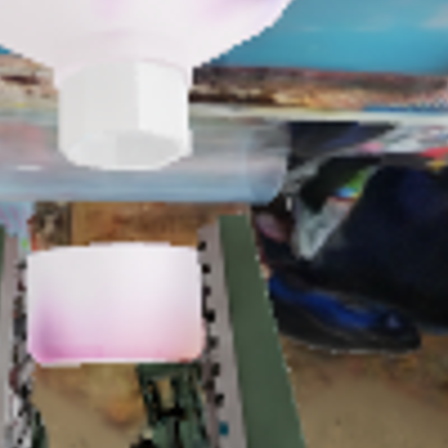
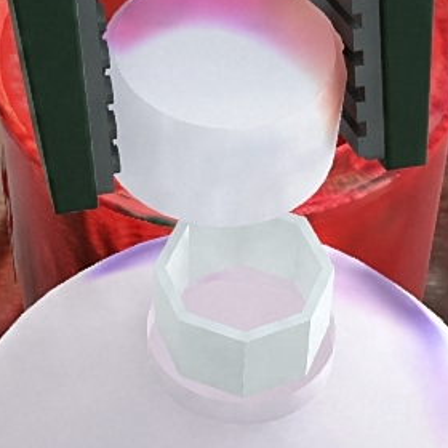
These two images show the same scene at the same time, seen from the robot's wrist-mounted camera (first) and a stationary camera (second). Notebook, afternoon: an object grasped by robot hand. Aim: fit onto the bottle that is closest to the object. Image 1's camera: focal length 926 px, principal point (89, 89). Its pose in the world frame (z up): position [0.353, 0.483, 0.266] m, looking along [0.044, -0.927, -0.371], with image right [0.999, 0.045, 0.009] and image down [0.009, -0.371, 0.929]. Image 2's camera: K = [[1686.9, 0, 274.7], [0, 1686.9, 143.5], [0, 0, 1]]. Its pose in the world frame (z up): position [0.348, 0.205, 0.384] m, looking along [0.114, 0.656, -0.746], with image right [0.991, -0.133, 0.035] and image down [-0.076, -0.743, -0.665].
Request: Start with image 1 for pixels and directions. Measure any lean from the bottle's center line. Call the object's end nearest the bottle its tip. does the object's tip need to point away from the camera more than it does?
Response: yes
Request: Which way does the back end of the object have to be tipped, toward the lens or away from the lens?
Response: Toward the lens
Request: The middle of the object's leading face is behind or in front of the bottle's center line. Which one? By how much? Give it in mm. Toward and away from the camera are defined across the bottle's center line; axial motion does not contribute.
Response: 5.3 mm in front
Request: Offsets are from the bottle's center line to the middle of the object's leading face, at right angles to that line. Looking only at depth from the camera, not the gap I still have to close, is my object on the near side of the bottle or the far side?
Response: It's on the near side.
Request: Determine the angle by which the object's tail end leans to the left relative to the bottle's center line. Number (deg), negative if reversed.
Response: -1
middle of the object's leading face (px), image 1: (113, 256)
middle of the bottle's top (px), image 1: (125, 151)
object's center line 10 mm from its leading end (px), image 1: (115, 321)
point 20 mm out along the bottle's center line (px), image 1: (128, 267)
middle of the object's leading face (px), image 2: (218, 135)
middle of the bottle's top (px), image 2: (243, 267)
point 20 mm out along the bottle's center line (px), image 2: (247, 162)
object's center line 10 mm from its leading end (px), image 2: (221, 81)
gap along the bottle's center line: 19.3 mm
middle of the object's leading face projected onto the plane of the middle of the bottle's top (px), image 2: (216, 237)
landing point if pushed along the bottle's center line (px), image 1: (110, 141)
